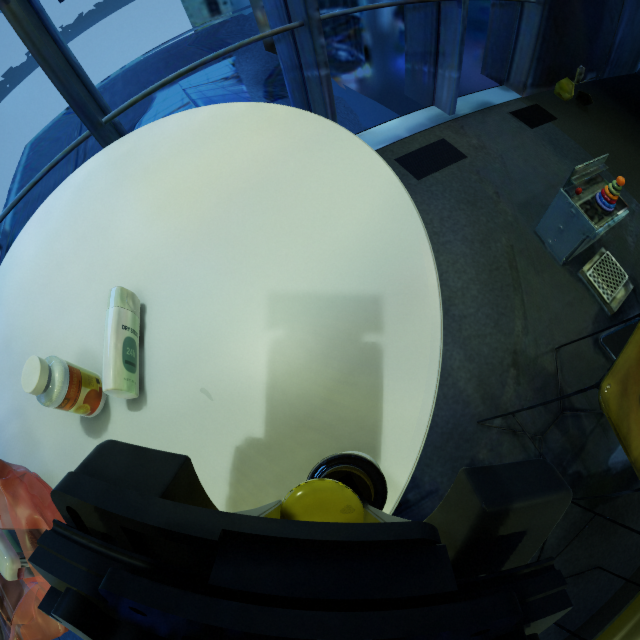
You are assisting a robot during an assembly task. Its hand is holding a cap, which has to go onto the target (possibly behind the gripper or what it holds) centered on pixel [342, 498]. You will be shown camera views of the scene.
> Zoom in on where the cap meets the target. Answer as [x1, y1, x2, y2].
[250, 410, 430, 590]
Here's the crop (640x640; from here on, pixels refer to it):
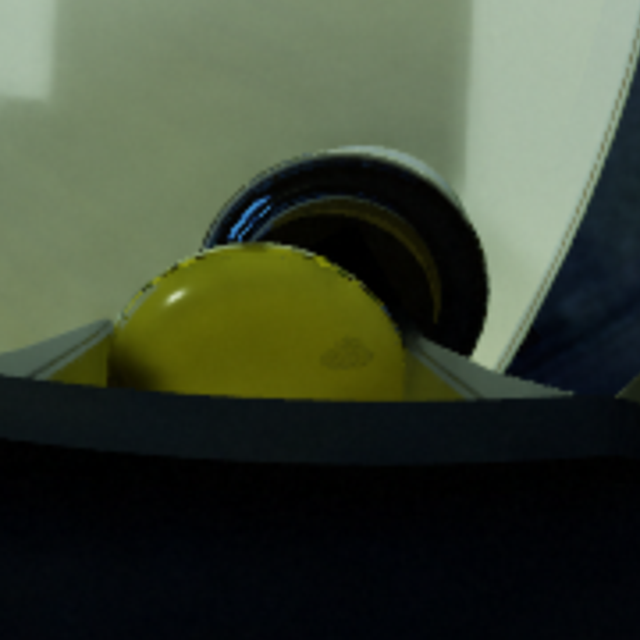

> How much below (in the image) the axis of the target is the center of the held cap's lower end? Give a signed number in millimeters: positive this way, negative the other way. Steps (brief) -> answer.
Leading end at (255,378), target at (327,315)
Gap along the axis ≈ 11.0 mm
Pushed straight on, it lands at (266,363)
Its miss has a component of 48.4 px toward the bottom of the picture
Scale that way ≈ 6.38 px/mm
Offset = 48.4 / 6.38 = 7.6 mm
Final answer: +7.6

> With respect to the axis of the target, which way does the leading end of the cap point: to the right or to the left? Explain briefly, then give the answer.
Leading end at (255,378)
10 mm back along its center line: (254,393)
If it were straight, that would be at (244,393)
The difference has a component of 10.5 px to the right
At about 7.67 px/mm, that's 10.5 / 7.67 = 1.4 mm
Its tail end leans asin(1.4 / 10) = 8° that way, so its leading end points to the left
Final answer: left
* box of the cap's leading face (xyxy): [112, 243, 398, 507]
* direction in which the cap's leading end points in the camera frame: [0.01, 0.40, 0.92]
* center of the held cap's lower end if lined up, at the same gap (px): (320,327)
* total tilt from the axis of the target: 8 degrees
